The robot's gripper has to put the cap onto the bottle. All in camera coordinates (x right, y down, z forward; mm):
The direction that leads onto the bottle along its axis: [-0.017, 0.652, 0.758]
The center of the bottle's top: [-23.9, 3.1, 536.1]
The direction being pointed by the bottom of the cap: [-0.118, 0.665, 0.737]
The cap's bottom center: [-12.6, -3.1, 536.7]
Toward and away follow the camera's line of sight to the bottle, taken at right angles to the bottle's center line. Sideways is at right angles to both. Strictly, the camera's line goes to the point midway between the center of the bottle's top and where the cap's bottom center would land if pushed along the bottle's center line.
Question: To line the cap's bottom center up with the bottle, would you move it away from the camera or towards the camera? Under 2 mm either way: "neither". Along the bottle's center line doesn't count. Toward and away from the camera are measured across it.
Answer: towards
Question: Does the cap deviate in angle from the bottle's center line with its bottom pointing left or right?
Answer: left
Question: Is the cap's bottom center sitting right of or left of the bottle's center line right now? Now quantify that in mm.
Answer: right, 11.3 mm
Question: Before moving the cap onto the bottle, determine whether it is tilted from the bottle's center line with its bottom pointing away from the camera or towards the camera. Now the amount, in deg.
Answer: towards, 1.2°
